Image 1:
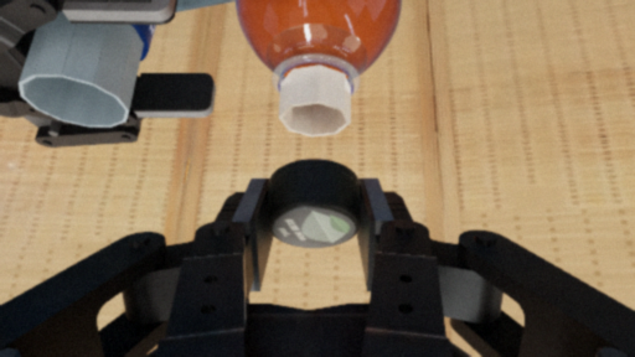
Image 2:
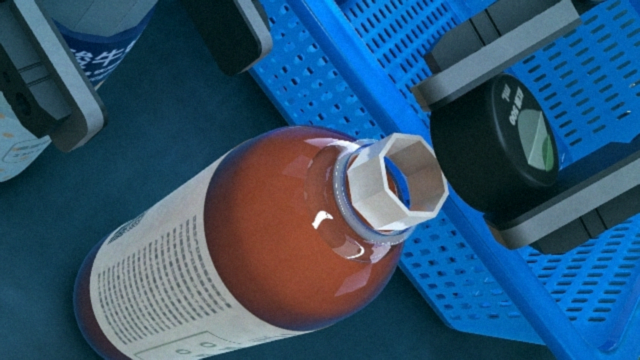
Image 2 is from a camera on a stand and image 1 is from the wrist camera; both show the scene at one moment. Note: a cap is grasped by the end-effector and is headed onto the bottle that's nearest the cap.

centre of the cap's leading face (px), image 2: (466, 154)
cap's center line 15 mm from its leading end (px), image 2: (519, 131)
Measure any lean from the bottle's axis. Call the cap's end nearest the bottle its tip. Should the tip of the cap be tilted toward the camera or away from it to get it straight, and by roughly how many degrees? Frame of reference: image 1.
Toward the camera, 12.3°
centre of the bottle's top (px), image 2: (414, 175)
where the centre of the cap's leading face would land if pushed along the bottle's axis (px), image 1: (315, 126)
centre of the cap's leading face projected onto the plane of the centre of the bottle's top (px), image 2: (406, 182)
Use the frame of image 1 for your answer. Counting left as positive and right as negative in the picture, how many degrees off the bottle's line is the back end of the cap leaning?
-1.6°
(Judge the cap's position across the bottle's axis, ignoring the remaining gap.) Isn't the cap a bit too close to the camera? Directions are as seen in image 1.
No
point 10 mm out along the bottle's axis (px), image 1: (314, 146)
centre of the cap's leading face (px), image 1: (314, 184)
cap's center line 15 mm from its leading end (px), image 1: (314, 224)
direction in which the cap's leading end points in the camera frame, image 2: [-0.71, 0.35, 0.61]
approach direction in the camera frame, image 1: [0.03, -0.93, 0.37]
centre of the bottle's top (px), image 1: (315, 120)
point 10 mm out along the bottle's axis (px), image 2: (440, 163)
